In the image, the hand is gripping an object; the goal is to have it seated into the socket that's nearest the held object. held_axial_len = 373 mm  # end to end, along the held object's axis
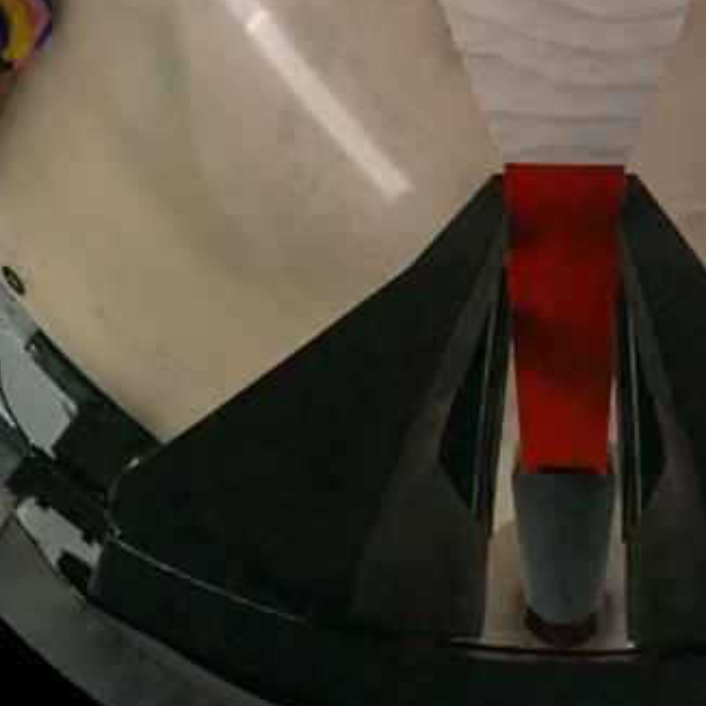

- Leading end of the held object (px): (564, 594)
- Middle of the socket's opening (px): (564, 613)
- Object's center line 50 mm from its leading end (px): (564, 531)
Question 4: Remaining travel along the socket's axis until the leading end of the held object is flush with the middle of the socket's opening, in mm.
Unclear when looking along the axis: about 2 to 25 mm. A look from the side would settle it.
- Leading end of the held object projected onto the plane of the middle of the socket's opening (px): (563, 597)
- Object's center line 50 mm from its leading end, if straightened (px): (574, 552)
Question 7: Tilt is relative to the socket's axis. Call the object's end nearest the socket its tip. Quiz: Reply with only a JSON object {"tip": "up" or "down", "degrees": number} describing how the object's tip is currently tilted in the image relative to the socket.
{"tip": "down", "degrees": 8}
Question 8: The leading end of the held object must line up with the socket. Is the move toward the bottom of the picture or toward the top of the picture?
Down
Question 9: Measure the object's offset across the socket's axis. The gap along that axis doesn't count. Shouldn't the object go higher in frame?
No
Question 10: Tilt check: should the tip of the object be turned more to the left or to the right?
left
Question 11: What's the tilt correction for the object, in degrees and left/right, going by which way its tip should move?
3° left
